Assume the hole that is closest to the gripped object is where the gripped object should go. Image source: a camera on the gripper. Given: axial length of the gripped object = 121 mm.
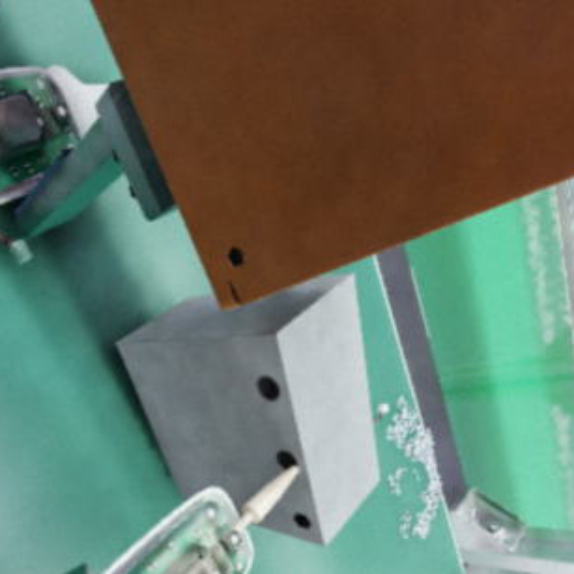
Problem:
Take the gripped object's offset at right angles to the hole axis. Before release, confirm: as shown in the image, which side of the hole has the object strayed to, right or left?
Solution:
Right

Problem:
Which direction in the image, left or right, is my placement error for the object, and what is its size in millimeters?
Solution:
Right, 3.7 mm

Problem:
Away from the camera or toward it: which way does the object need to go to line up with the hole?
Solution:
away

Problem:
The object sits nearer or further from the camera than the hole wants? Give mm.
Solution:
Nearer, 1.6 mm.

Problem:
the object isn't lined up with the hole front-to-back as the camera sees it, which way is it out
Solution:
forward, toward the camera
